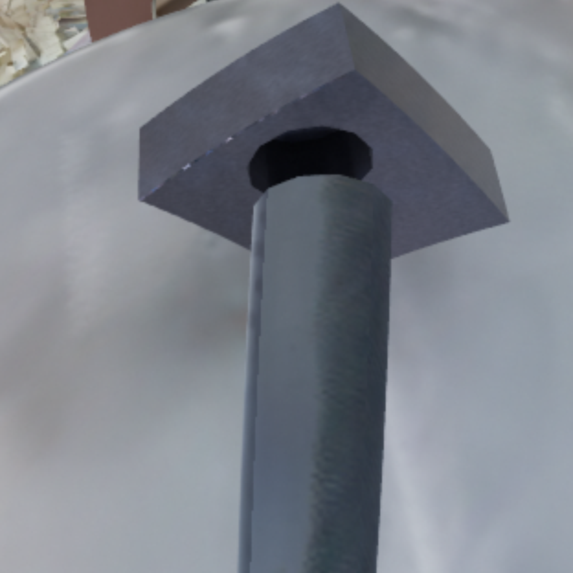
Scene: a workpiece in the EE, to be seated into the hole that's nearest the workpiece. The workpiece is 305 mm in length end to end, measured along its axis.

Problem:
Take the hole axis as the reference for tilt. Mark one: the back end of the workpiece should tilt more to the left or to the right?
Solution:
right
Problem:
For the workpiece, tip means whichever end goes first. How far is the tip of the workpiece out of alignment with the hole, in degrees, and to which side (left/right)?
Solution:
6 degrees, right
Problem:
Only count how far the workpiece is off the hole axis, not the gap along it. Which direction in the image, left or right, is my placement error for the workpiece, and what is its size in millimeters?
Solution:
Right, 2.1 mm
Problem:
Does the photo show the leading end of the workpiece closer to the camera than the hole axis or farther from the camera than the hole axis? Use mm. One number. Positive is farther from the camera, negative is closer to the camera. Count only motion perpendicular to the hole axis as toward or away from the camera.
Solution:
-19.1
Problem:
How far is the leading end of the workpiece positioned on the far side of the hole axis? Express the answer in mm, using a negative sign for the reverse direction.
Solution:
-19.1
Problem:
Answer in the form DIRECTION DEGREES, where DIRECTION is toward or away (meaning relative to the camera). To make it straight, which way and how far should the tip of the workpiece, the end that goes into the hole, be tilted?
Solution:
away 6
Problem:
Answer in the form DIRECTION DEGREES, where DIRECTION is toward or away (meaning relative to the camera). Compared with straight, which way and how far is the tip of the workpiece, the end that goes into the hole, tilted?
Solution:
toward 6
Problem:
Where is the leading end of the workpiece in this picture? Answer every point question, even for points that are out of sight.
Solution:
(322, 209)
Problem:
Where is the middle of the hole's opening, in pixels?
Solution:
(309, 165)
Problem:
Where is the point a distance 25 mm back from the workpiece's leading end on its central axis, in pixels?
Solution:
(320, 280)
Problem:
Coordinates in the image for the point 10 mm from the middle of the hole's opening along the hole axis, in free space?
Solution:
(312, 186)
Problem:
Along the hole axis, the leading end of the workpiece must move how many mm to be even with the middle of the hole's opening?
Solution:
37.3 mm
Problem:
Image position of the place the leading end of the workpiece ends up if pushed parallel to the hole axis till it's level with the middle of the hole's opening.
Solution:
(311, 127)
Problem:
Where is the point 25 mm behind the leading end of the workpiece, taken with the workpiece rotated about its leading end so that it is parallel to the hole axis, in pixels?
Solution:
(330, 275)
